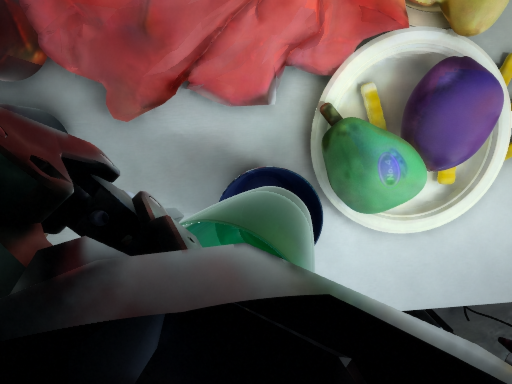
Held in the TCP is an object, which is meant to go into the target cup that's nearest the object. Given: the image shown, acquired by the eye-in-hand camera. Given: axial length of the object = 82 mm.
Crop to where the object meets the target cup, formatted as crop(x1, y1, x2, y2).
crop(190, 110, 400, 320)
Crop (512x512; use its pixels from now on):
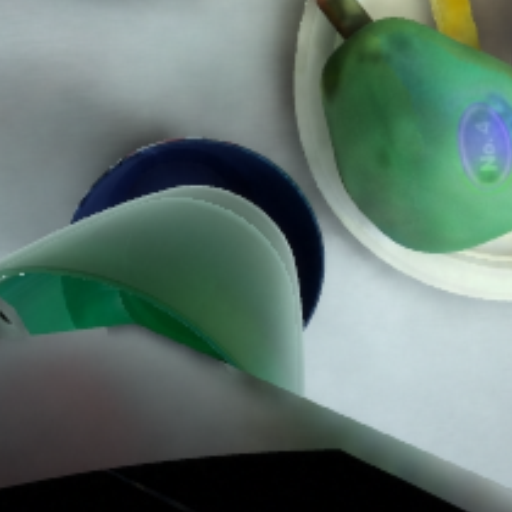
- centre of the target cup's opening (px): x=194, y=270
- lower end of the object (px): x=204, y=271
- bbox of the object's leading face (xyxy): [117, 184, 297, 352]
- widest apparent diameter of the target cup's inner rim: 255 px
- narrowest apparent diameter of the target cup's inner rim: 243 px
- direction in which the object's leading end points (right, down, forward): [0.31, -0.36, 0.88]
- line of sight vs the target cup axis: 17°
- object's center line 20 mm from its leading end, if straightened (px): x=211, y=294
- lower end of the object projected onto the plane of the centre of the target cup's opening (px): x=199, y=255
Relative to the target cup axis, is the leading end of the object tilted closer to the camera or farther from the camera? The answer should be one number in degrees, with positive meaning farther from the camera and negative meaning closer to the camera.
-5
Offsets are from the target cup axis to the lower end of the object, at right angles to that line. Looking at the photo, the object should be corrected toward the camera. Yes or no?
No
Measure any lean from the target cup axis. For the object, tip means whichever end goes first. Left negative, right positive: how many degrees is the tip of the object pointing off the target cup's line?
22°
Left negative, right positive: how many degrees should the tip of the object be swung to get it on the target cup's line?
-22°
